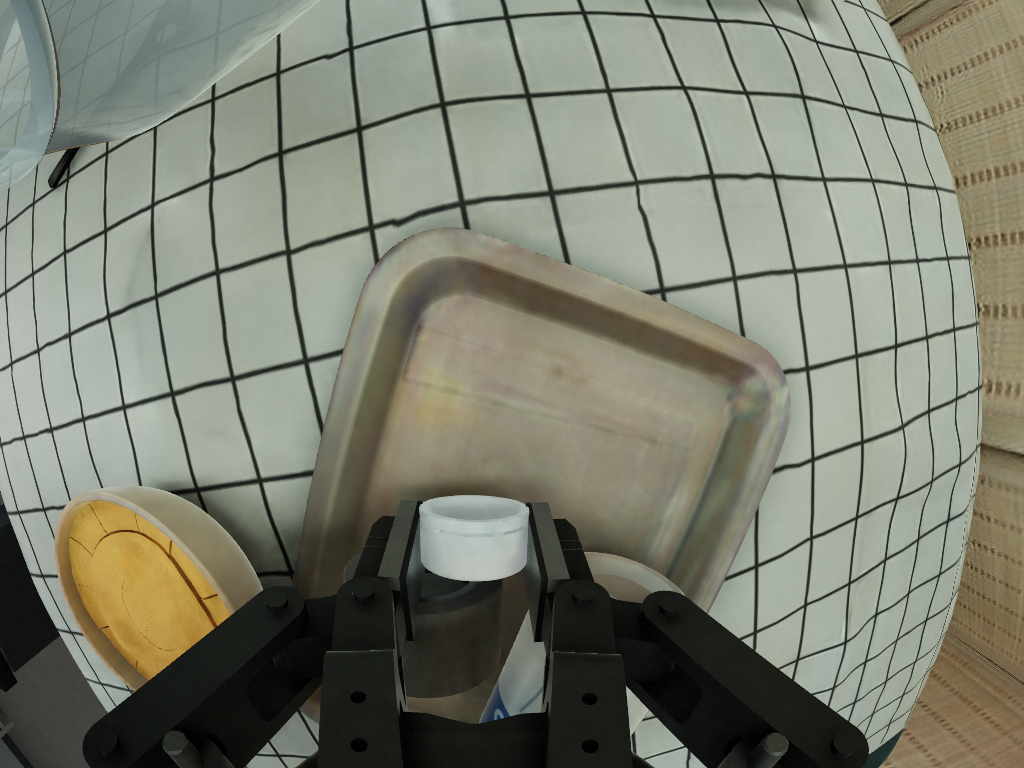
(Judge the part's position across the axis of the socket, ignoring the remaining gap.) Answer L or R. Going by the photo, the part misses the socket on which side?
R
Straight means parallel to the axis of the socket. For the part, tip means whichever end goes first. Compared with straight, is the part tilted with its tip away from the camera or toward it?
It's tilted with its tip toward the camera.
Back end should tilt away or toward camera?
toward
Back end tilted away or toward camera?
away
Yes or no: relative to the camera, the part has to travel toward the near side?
No
